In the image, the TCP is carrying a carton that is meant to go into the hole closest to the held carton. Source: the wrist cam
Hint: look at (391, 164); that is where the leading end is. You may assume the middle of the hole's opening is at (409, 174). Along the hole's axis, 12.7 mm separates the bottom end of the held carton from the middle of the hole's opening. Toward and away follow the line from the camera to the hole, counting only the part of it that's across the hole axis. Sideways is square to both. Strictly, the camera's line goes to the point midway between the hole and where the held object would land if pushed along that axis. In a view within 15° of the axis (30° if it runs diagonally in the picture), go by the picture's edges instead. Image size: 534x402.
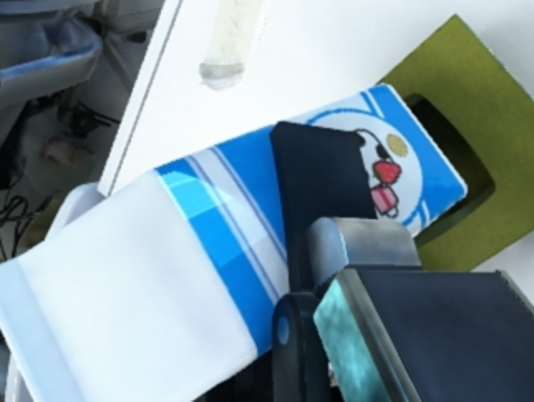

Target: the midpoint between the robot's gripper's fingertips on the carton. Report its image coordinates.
(274, 173)

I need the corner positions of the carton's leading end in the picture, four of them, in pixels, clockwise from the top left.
(388, 78), (474, 189), (394, 241), (327, 145)

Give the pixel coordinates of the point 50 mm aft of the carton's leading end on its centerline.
(271, 233)

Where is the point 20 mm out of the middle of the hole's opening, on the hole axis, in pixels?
(394, 184)

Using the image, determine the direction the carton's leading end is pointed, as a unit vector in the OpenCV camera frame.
[0.69, -0.29, 0.66]

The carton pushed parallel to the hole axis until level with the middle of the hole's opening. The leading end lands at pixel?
(401, 159)

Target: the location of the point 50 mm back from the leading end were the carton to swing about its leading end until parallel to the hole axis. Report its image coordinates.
(331, 195)

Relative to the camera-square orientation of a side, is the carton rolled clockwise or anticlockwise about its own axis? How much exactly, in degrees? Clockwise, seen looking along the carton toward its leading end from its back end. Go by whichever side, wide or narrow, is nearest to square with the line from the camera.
anticlockwise, 8°

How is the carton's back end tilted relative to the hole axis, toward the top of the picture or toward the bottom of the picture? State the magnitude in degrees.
0°

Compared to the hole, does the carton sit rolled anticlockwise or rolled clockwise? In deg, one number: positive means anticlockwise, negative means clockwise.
-1

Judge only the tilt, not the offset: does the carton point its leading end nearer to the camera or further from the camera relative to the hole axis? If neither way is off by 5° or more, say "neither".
nearer

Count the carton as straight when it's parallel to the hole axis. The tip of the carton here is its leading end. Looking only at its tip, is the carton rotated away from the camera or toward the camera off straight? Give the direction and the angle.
Toward the camera, 25°
